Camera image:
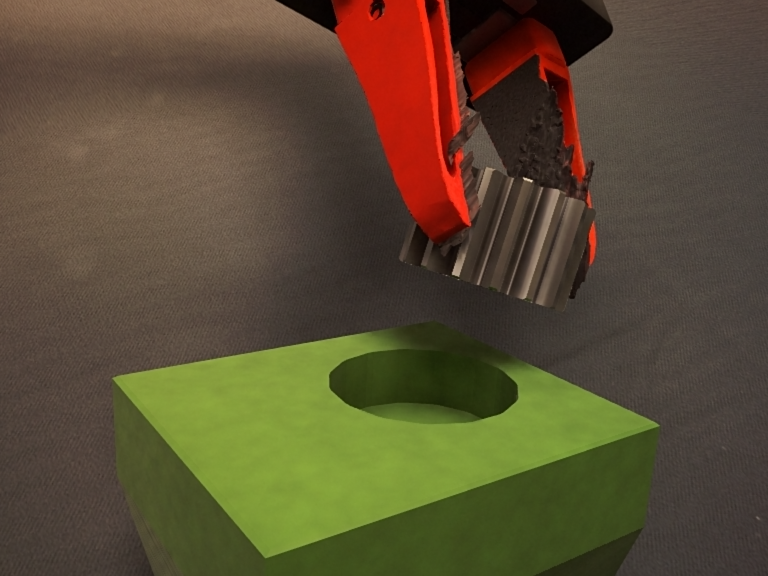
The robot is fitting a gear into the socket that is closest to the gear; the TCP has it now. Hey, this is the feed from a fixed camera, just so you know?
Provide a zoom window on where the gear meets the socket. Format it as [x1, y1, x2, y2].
[260, 60, 730, 530]
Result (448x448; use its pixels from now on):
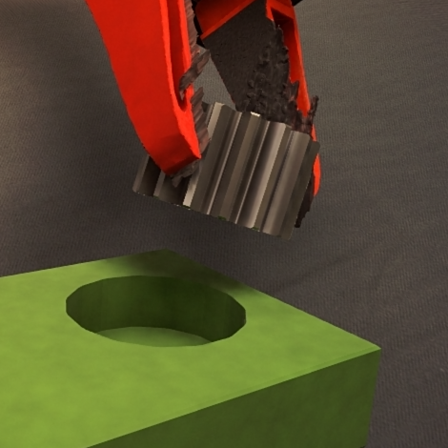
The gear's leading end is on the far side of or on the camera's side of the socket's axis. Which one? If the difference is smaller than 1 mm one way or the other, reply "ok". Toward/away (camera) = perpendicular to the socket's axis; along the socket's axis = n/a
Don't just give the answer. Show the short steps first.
Leading end at (209,215), socket at (155,307)
Gap along the axis ≈ 18.6 mm
Pushed straight in, it lands at (203,282)
Its miss has a component of 28.8 px away from the camera
Scale that way ≈ 1.43 px/mm
Offset = 28.8 / 1.43 = 20.1 mm
So: Far side
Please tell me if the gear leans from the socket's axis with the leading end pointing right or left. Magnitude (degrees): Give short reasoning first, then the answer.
Leading end at (209,215)
20 mm back along its center line: (233,141)
If it were straight, that would be at (216,139)
The difference has a component of 18.1 px right
At about 3.94 px/mm, that's 18.1 / 3.94 = 4.6 mm
Its rear end leans asin(4.6 / 20) = 13° that way, so its leading end points left
So: Left, 13 degrees
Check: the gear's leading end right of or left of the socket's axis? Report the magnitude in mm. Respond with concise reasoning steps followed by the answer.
Leading end at (209,215), socket at (155,307)
Gap along the axis ≈ 18.6 mm
Pushed straight in, it lands at (203,282)
Its miss has a component of 46.2 px right
Scale that way ≈ 3.94 px/mm
Offset = 46.2 / 3.94 = 11.7 mm
So: Right, 11.7 mm
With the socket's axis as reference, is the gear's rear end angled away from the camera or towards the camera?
Away
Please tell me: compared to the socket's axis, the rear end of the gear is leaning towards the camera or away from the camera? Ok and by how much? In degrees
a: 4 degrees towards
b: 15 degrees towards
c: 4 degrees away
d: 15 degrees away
d
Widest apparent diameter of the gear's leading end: 165 px
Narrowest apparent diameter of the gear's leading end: 1 px
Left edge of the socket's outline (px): (66,299)
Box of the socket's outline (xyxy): [65, 276, 246, 347]
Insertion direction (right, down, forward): [-0.05, 0.96, 0.27]
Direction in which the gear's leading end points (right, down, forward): [-0.30, 0.95, 0.04]
